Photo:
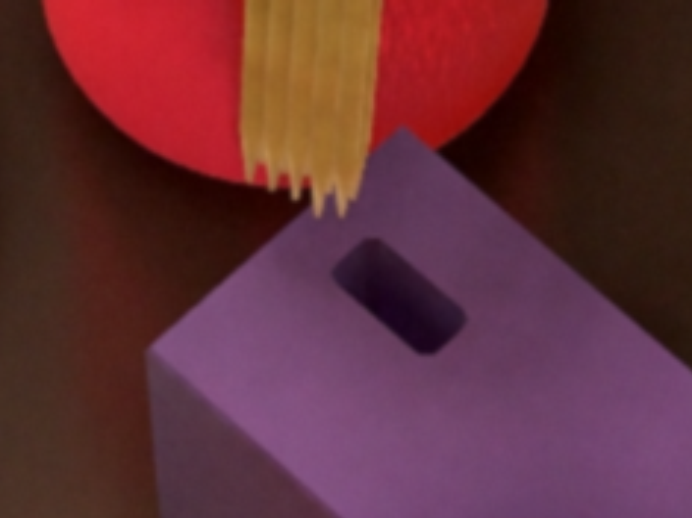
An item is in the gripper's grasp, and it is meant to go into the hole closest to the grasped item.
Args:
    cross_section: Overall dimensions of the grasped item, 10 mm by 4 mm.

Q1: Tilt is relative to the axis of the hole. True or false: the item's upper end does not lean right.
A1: false
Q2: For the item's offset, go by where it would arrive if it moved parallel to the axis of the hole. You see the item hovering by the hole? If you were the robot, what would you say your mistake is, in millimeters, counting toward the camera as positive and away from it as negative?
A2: -4.0 mm
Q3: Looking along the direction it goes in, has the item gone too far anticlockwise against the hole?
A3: Yes
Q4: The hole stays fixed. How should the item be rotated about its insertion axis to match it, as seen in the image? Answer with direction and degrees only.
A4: clockwise 17 degrees
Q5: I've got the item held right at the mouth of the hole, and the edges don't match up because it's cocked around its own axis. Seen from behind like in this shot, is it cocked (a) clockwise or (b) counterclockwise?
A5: b
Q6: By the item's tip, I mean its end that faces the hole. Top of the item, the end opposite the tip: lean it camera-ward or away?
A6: Camera-ward
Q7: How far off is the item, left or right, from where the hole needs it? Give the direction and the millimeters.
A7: 7.7 mm left
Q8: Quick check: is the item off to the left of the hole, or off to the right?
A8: It's off to the left.
